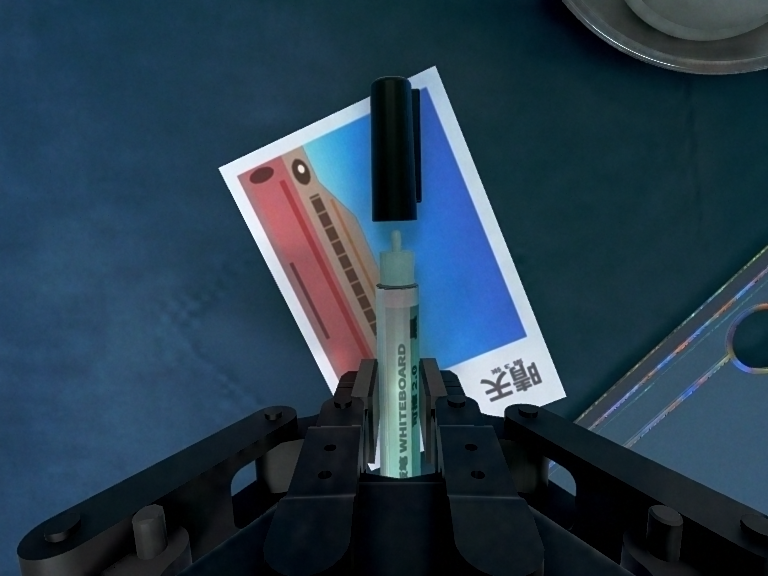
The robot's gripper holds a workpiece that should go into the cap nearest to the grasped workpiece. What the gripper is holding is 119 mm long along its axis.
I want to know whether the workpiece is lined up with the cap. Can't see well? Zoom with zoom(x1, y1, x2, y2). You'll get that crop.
zoom(320, 200, 470, 350)
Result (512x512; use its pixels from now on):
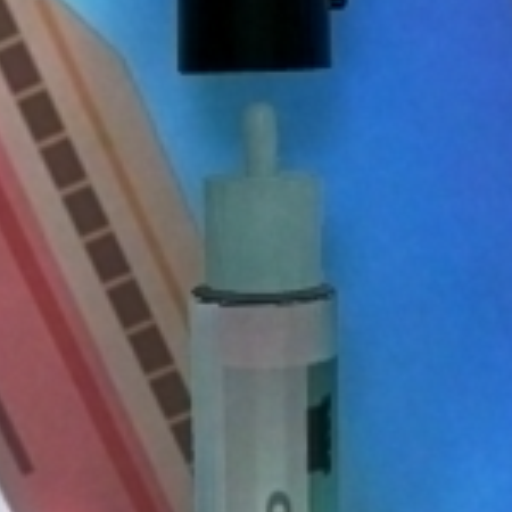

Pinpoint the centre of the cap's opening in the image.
(255, 71)

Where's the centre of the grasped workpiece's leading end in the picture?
(260, 101)

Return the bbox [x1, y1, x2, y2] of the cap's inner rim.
[189, 68, 321, 73]

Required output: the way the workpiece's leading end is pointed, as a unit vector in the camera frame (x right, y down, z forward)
[-0.02, -0.98, -0.18]

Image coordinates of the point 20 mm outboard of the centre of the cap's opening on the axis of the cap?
(260, 259)

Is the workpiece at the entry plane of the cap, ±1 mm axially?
no

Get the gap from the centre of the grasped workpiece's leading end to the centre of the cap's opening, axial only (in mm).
3.1 mm

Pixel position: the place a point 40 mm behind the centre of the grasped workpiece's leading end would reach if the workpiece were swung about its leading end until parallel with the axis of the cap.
(270, 470)

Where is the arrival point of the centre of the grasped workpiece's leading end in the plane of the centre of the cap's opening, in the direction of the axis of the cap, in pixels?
(259, 71)
